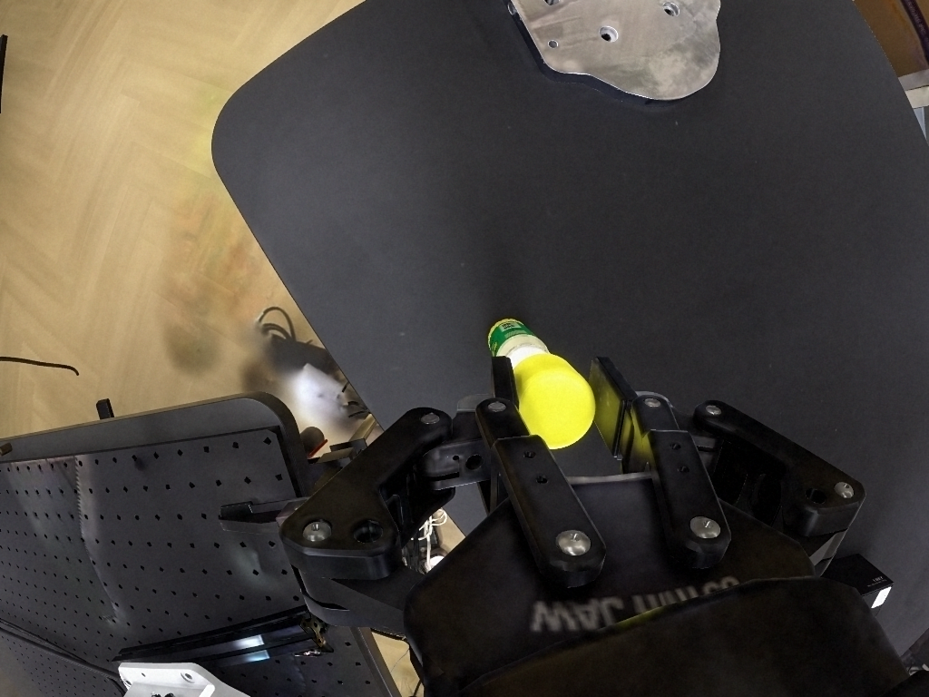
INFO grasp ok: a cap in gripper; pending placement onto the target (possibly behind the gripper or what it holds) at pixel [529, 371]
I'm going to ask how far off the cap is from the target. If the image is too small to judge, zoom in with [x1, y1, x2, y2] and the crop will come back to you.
[480, 310, 610, 440]
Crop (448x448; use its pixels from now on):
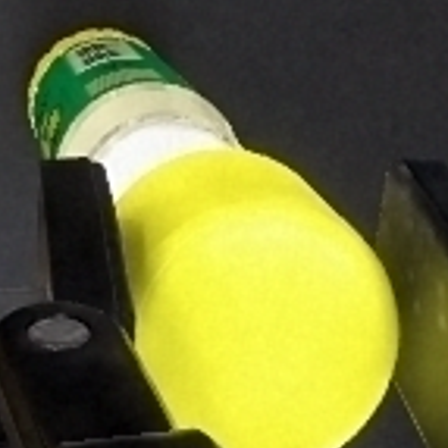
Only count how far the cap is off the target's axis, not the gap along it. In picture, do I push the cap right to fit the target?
No
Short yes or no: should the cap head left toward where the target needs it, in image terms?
Yes
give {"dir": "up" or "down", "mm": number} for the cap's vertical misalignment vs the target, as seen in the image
{"dir": "down", "mm": 1.2}
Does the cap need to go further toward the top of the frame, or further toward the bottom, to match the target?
Further toward the top
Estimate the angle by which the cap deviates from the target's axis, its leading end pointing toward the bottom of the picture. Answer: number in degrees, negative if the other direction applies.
-1
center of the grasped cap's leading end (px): [216, 273]
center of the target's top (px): [171, 210]
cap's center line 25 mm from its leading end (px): [254, 335]
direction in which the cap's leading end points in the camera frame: [0.01, -0.17, 0.98]
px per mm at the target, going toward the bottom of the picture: 7.0
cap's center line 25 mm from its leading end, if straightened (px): [254, 332]
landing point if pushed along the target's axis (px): [181, 218]
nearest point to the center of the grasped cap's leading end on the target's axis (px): [205, 263]
